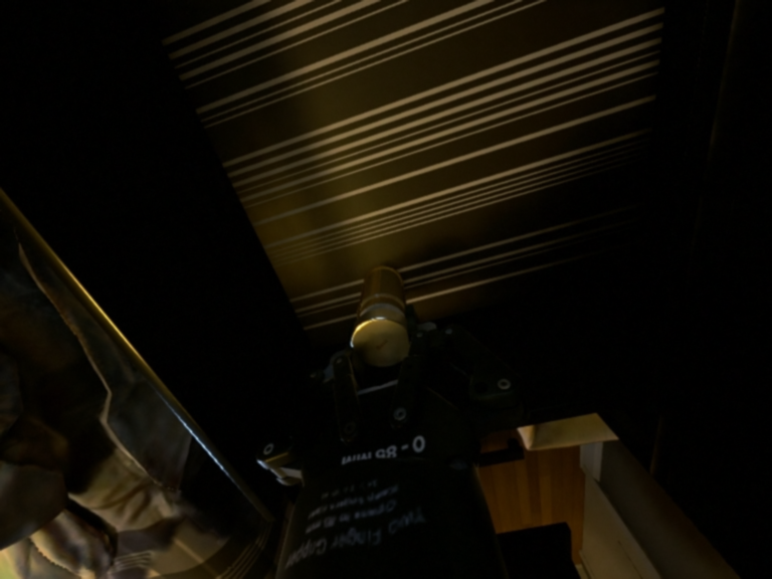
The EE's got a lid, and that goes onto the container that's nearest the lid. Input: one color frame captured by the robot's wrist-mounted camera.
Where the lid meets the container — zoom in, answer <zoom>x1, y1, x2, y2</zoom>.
<zoom>330, 270, 440, 380</zoom>
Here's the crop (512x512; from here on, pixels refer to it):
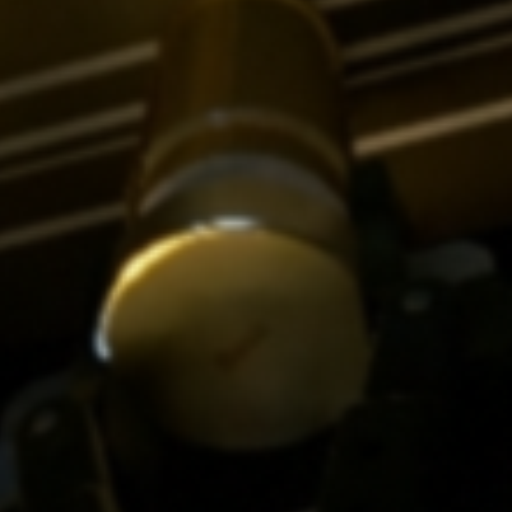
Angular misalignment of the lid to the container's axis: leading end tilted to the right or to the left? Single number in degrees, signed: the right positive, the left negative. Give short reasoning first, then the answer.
Leading end at (243, 292)
10 mm back along its center line: (241, 331)
If it were straight, that would be at (242, 328)
The difference has a component of 0.0 px to the right
At about 6.45 px/mm, that's 0.0 / 6.45 = 0.0 mm
Its back end leans asin(0.0 / 10) = 0° that way
So: 0
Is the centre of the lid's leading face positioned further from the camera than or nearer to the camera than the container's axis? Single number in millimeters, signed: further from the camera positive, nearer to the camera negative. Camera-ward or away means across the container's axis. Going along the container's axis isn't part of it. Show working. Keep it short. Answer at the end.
Leading end at (243, 292), container at (244, 222)
Gap along the axis ≈ 23.2 mm
Pushed straight on, it lands at (245, 219)
Its miss has a component of 2.6 px nearer to the camera
Scale that way ≈ 4.88 px/mm
Offset = 2.6 / 4.88 = 0.5 mm
So: -0.5
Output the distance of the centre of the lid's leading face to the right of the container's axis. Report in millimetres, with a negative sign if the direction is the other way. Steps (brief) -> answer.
Leading end at (243, 292), container at (244, 222)
Gap along the axis ≈ 23.2 mm
Pushed straight on, it lands at (245, 219)
Its miss has a component of 0.5 px to the right
Scale that way ≈ 5.56 px/mm
Offset = 0.5 / 5.56 = 0.1 mm
So: 0.1
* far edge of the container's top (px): (241, 321)
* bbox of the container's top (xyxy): [128, 116, 359, 319]
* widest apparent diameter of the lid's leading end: 273 px
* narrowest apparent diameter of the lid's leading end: 222 px
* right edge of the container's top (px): (361, 225)
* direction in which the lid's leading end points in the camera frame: [0.00, -0.47, 0.88]
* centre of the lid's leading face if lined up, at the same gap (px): (242, 294)
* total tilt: 4°
